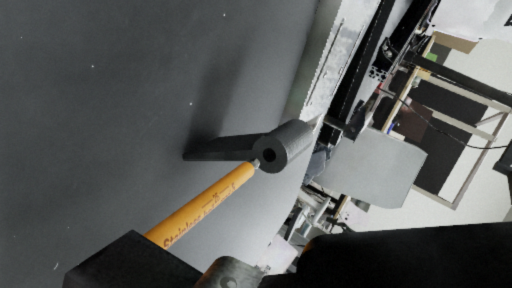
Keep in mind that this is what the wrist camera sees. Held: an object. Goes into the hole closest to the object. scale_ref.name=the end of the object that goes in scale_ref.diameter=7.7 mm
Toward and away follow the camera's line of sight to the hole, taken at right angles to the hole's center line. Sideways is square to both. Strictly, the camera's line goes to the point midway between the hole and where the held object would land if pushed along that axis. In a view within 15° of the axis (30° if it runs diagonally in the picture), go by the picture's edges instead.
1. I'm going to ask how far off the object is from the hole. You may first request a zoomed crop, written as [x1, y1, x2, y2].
[220, 120, 320, 220]
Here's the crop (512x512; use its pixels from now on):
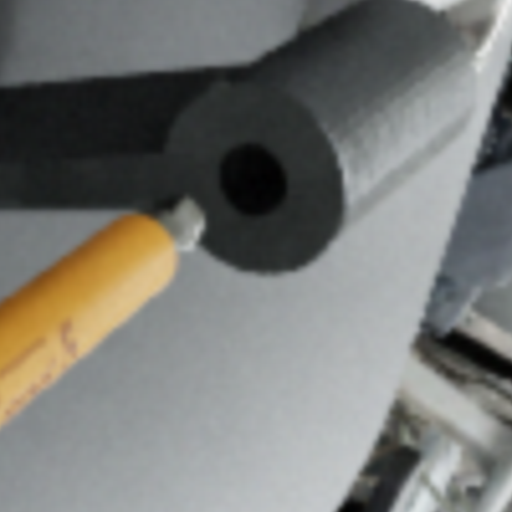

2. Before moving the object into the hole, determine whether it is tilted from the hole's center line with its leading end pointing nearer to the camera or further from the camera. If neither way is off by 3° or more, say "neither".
Further

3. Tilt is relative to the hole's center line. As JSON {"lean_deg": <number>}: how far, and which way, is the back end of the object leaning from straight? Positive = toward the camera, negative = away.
{"lean_deg": 7}

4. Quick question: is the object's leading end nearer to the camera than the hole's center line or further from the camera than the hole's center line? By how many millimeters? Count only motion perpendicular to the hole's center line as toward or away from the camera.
Nearer, 8 mm

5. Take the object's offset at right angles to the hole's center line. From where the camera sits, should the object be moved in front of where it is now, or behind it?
behind
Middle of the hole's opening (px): (252, 180)
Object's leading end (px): (183, 217)
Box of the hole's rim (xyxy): [218, 143, 286, 216]
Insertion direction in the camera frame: [0.46, -0.28, 0.84]
